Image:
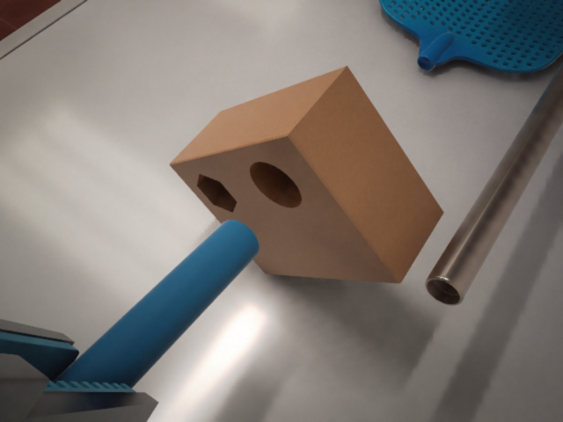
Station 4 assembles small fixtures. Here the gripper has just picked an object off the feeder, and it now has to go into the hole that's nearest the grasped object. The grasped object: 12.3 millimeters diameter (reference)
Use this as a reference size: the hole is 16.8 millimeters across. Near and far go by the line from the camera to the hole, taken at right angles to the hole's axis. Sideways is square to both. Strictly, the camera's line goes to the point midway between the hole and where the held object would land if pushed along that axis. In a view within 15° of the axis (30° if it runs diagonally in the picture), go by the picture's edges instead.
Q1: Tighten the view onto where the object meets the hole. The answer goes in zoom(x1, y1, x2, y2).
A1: zoom(60, 90, 350, 380)
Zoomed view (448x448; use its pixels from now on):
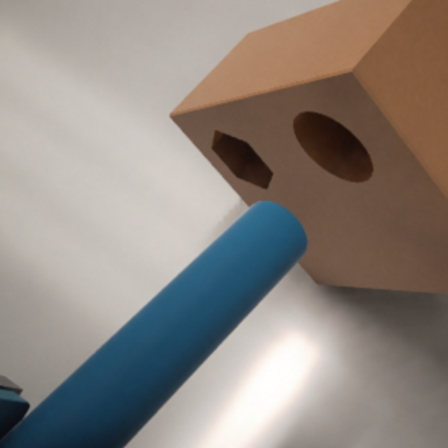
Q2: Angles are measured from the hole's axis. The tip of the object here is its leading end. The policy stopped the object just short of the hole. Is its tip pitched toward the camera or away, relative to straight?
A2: Its tip is pitched away from the camera.
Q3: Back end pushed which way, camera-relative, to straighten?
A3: Away from the camera.
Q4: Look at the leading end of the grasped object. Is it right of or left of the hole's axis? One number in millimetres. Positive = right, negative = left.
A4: 1.8
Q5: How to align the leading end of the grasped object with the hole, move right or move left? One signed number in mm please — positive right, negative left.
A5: -1.8
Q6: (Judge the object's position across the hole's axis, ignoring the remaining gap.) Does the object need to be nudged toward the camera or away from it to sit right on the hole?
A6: Toward it
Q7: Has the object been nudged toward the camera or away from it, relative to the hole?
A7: Away from it
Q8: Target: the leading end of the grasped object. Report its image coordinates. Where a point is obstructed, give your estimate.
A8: (278, 229)
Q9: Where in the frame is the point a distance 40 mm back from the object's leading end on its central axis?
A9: (116, 391)
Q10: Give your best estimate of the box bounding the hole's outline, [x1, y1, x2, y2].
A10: [293, 111, 372, 182]
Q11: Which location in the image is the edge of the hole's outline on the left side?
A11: (295, 117)
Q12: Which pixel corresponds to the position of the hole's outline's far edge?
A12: (318, 165)
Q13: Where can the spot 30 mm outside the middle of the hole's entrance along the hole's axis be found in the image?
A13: (227, 275)
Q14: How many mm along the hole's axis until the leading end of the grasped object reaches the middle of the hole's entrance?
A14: 16.8 mm
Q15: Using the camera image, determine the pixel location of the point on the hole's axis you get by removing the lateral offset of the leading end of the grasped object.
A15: (276, 216)
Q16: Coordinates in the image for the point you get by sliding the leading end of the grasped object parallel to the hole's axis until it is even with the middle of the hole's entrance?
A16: (333, 162)
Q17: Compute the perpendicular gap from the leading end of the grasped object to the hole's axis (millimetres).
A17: 4.1 mm
